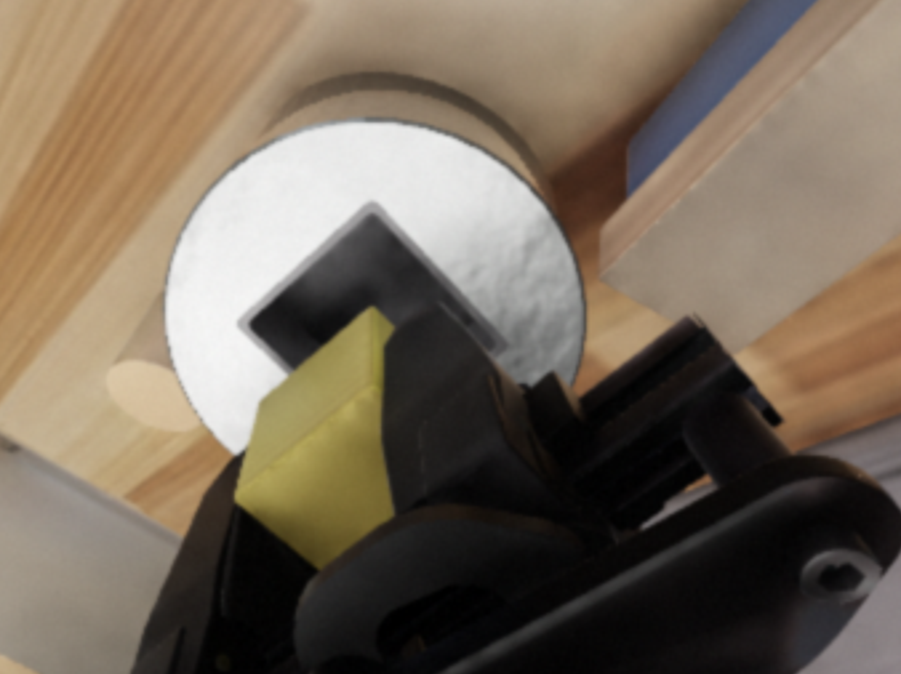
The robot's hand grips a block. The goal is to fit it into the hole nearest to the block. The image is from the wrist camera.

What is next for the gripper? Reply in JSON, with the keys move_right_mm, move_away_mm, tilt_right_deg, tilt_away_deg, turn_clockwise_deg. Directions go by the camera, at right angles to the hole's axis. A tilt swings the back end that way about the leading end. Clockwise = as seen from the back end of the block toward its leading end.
{"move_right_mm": -1.6, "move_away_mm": -12.8, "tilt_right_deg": -3, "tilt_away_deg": -1, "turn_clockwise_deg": 0}
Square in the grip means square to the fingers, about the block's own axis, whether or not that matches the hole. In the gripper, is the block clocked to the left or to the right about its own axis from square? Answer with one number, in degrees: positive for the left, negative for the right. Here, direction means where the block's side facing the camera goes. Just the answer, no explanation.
-1
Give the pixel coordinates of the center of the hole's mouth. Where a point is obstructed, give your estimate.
(371,334)
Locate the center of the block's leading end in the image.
(371,407)
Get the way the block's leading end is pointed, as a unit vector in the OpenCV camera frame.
[0.00, -0.41, 0.91]
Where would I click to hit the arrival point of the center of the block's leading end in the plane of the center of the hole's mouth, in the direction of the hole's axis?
(372,400)
